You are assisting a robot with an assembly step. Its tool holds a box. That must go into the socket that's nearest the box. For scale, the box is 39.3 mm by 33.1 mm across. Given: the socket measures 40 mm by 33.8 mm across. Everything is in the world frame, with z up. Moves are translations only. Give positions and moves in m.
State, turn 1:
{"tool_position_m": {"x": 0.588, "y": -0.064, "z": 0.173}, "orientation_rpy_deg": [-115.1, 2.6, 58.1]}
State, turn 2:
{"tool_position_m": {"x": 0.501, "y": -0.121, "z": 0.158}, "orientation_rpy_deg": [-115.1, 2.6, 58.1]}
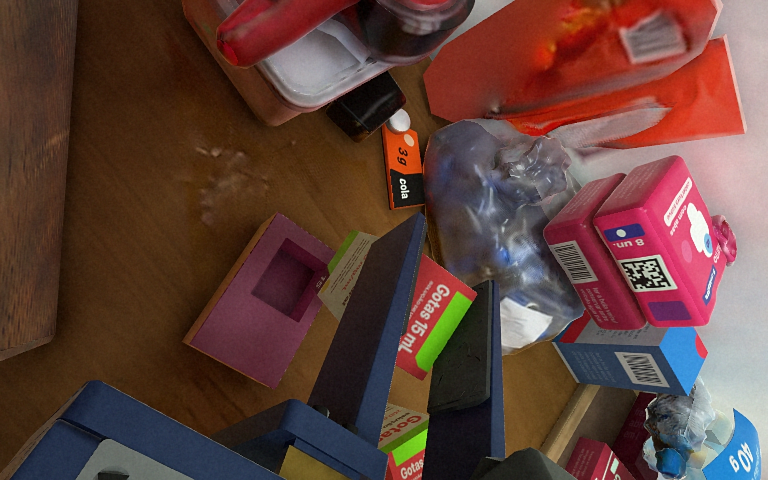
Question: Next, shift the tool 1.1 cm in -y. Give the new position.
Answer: {"x": 0.501, "y": -0.132, "z": 0.158}
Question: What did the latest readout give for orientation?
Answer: [-115.1, 2.6, 58.1]
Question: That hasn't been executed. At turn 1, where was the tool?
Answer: {"x": 0.588, "y": -0.064, "z": 0.173}
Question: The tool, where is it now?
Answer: {"x": 0.501, "y": -0.121, "z": 0.158}
